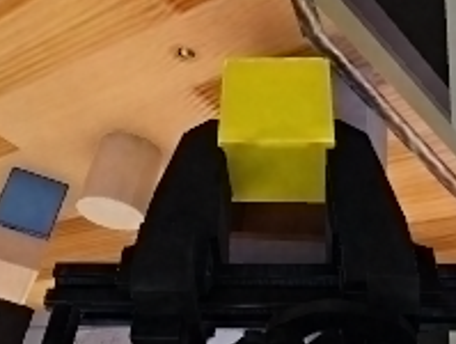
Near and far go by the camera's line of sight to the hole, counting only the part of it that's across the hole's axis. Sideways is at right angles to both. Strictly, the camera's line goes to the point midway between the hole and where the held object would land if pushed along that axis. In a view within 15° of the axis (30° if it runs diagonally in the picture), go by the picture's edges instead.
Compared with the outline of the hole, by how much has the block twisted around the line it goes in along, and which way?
Anticlockwise, 8°.
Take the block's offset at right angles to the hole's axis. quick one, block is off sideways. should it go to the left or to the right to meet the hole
to the left
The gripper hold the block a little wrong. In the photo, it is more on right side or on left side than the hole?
Right side
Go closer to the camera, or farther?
Closer.
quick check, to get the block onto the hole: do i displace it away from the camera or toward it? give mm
toward the camera, 3.6 mm
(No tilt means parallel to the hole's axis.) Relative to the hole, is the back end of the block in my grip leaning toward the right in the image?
Yes
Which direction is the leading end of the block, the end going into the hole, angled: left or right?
left
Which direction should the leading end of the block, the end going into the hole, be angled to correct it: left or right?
right
